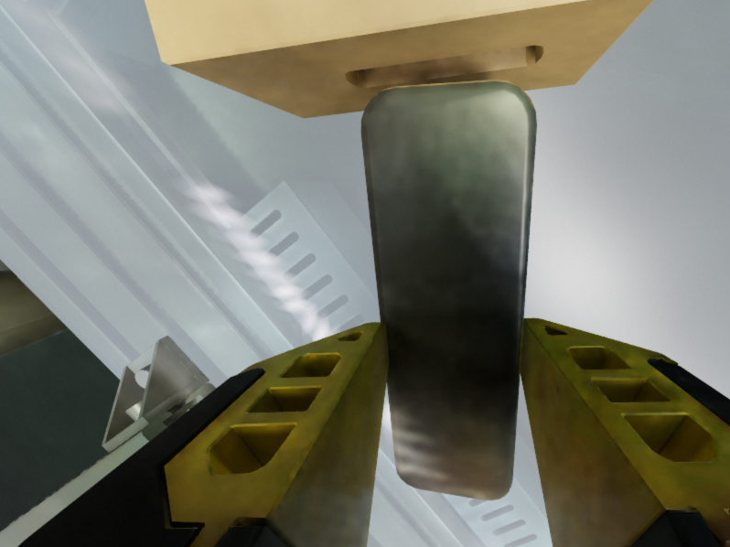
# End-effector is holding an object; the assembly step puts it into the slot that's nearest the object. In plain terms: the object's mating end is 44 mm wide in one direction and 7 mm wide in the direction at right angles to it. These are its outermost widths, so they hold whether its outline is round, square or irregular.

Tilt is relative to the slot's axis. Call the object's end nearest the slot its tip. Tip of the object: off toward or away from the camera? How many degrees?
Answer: Toward, 5°
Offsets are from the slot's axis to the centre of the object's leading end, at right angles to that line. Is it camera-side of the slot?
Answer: Yes.
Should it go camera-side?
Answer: No.
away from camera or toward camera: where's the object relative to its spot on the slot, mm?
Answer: toward camera, 5 mm
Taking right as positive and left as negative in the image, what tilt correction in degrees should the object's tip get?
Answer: -4°
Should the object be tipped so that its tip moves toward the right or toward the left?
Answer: Its tip should move toward the left.
